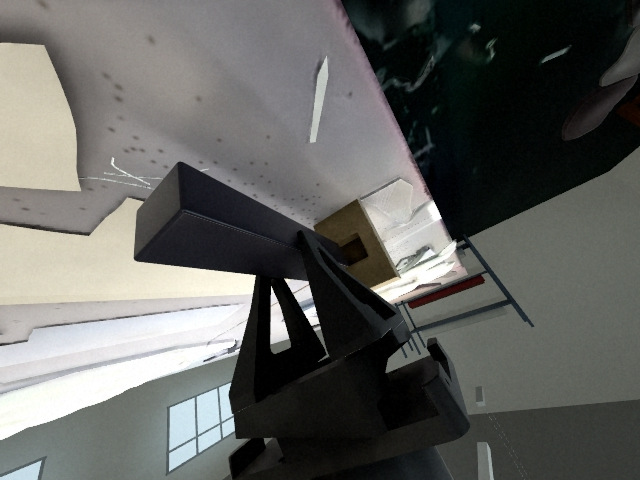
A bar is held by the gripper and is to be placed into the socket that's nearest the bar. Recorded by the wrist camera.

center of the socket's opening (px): (347, 252)
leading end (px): (329, 263)
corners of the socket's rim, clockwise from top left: (328, 248), (357, 231), (369, 256), (337, 272)
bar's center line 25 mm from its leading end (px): (316, 259)
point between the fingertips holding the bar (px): (283, 247)
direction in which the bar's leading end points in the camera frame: [0.50, 0.24, 0.83]
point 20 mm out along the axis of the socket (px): (338, 247)
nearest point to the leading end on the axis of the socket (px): (344, 250)
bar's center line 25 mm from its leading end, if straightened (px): (316, 259)
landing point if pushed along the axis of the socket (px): (332, 263)
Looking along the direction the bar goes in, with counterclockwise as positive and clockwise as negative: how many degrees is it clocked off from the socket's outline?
4°
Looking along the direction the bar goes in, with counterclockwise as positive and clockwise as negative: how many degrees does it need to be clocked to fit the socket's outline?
-4°
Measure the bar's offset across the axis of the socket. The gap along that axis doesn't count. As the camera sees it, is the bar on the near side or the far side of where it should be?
the far side
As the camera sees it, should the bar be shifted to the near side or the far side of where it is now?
the near side
